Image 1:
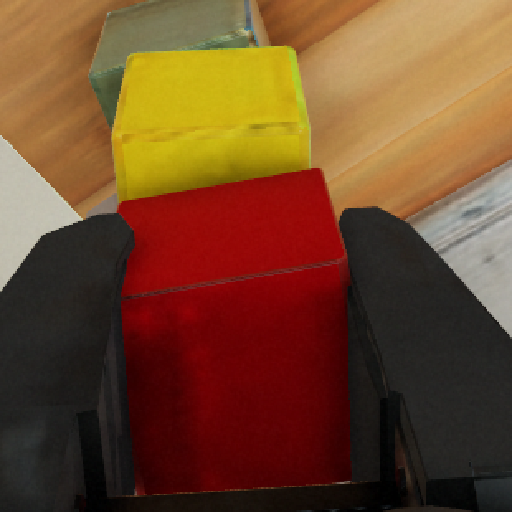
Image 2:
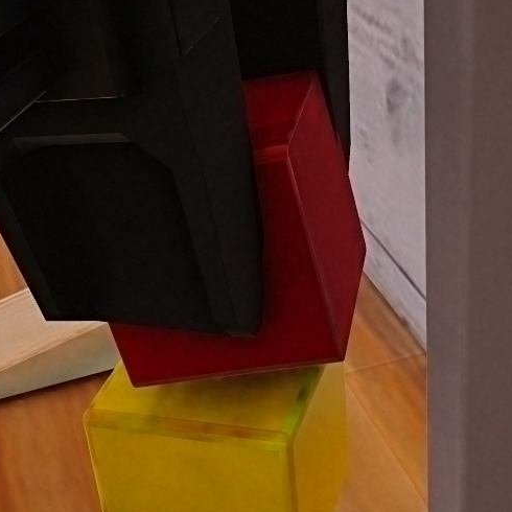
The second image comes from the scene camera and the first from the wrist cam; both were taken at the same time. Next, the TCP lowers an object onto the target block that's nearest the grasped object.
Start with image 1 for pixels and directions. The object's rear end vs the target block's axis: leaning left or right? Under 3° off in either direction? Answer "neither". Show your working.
Leading end at (236, 273)
20 mm back along its center line: (238, 349)
If it were straight, that would be at (239, 375)
The difference has a component of 0.3 px left
At about 8.03 px/mm, that's 0.3 / 8.03 = 0.0 mm
Its rear end leans asin(0.0 / 20) = 0° that way
Final answer: neither
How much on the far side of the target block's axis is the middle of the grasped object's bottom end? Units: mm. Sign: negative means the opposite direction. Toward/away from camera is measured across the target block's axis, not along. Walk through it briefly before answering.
Image 1: leading end at (236, 273), target block at (215, 215)
Image 2: leading end at (257, 316), target block at (217, 362)
Let g be the gap along the axis, d the offset away from image 1's camera, and s the offset to the right in image 1
s ≈ 3.0 mm
In image 1 it looks 8.1 mm out along the axis: 0.57 g + 0.82 d - 0.01 s = 8.1
In image 2 it looks 5.4 mm out along the axis: 0.82 g - 0.25 d + 0.52 s = 5.4
Solving: g = 6.4 mm, d = 5.5 mm
Final answer: 5.5
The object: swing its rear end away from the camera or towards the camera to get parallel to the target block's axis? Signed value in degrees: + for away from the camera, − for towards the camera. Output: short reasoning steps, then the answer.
Leading end at (236, 273)
20 mm back along its center line: (238, 349)
If it were straight, that would be at (239, 375)
The difference has a component of 23.8 px towards the camera
At about 6.31 px/mm, that's 23.8 / 6.31 = 3.8 mm
Its rear end leans asin(3.8 / 20) = 11° that way, so its leading end points away from the camera
Final answer: 11
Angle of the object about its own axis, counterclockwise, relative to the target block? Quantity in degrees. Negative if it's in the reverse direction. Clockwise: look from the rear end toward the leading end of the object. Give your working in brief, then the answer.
Across its leading end, its midline runs from (136, 290) to (336, 255)
Matched to the target block, that would run from (134, 278) to (337, 268)
So it's rolled about 7° counterclockwise
Final answer: 7
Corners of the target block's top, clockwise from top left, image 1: (109, 134), (311, 125), (313, 290), (126, 299)
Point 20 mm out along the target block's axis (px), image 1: (215, 306)
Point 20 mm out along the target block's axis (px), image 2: (200, 236)
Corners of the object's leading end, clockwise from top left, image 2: (186, 277), (367, 249), (344, 365), (133, 392)
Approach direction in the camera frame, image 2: [0.08, 0.84, 0.54]
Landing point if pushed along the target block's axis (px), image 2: (261, 355)
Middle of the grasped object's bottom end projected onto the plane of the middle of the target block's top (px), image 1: (235, 245)
